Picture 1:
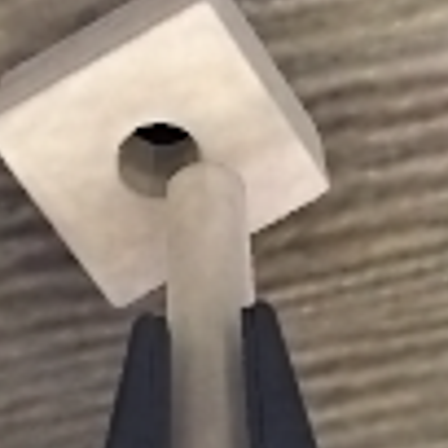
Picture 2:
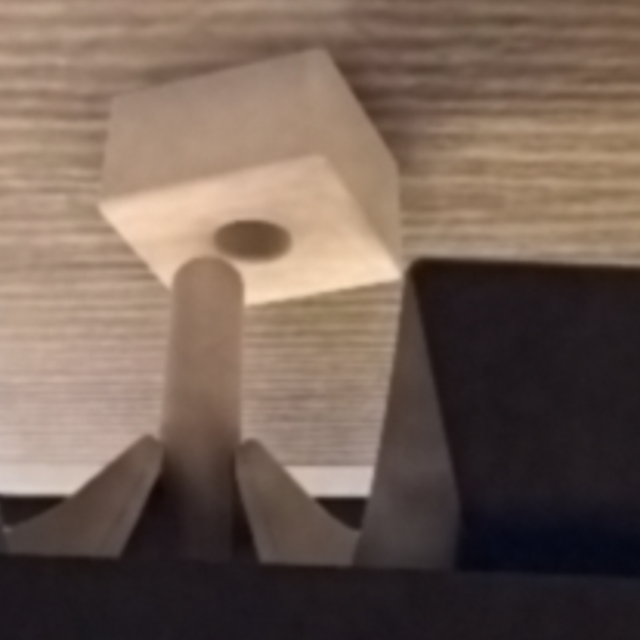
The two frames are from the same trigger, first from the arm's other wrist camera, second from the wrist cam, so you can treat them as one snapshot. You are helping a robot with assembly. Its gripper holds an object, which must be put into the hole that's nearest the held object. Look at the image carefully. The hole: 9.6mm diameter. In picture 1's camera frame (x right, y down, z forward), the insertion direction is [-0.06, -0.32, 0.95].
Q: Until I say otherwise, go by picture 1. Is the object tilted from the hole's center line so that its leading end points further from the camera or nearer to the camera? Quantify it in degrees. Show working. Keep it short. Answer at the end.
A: If it were straight, the object would be seen about 28° from end-on
It's seen about 46° from end-on
Its tail end leans 46 - 28 = 18° further from the camera, so its leading end points nearer to the camera
=> 18° nearer
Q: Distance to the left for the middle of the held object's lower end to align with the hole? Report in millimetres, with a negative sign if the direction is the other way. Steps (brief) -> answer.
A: Leading end at (206, 187), hole at (159, 163)
Gap along the axis ≈ 5.4 mm
Pushed straight in, it lands at (205, 165)
Its miss has a component of 46.4 px to the right
Scale that way ≈ 8.69 px/mm
Offset = 46.4 / 8.69 = 5.3 mm
=> 5.3
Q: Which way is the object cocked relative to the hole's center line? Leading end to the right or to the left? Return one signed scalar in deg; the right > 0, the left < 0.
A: -2
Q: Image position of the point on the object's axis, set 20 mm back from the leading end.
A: (213, 335)
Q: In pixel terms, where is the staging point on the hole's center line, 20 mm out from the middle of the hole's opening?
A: (153, 254)
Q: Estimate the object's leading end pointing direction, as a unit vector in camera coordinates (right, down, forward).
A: [-0.07, -0.60, 0.79]
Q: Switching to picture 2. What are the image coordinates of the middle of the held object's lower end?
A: (207, 283)
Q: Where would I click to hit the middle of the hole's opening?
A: (252, 244)
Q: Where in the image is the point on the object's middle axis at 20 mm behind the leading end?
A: (198, 441)
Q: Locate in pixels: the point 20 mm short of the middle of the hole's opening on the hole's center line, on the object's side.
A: (246, 427)
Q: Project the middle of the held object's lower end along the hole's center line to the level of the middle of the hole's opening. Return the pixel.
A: (210, 238)
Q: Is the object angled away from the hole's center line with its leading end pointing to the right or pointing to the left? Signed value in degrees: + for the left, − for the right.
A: 1
